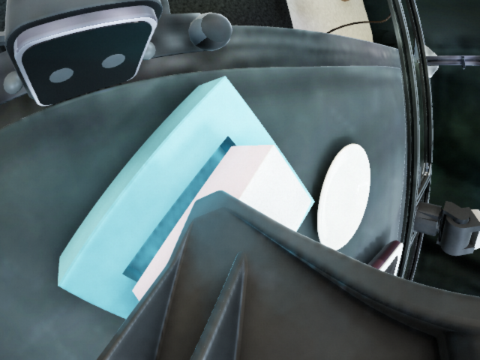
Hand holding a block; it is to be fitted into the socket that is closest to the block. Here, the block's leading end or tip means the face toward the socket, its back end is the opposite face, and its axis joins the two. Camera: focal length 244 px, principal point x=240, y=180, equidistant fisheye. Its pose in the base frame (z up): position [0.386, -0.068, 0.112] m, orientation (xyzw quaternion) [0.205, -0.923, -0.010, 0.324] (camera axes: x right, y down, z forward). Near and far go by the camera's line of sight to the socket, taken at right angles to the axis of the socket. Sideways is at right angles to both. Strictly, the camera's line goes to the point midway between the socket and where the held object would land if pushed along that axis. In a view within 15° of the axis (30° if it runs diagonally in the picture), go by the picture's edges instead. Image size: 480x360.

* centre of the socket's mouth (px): x=204, y=226
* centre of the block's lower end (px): x=211, y=237
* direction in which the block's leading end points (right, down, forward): [-0.65, -0.08, 0.75]
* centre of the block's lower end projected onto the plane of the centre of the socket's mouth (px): x=205, y=233
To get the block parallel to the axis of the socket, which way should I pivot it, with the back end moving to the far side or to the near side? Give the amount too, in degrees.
near side, 1 degree
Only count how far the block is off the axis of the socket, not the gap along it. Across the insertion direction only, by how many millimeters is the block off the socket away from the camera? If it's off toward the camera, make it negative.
+2.2 mm
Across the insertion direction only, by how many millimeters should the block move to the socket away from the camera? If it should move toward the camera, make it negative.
-2.2 mm
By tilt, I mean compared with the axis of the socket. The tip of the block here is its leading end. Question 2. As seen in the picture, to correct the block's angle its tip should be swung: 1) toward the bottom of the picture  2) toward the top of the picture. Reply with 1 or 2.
2
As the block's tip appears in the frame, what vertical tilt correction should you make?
Tip tilted up
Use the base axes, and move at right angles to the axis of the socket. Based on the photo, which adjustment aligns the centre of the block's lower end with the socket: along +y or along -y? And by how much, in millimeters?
-y, 2.5 mm
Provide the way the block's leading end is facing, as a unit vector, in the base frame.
[0.04, 0.09, -0.99]
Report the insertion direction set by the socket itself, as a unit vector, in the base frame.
[0.00, 0.00, -1.00]
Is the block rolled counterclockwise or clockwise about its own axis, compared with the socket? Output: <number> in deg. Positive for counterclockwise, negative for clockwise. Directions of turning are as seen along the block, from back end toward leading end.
0
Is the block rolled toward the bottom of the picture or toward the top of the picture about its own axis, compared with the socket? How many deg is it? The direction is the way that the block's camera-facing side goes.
0 degrees
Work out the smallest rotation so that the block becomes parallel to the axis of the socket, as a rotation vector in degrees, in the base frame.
[-5, 2, 0]
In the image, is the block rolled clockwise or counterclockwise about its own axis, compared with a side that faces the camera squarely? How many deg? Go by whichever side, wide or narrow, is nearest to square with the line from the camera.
clockwise, 10 degrees
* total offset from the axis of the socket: 3.0 mm
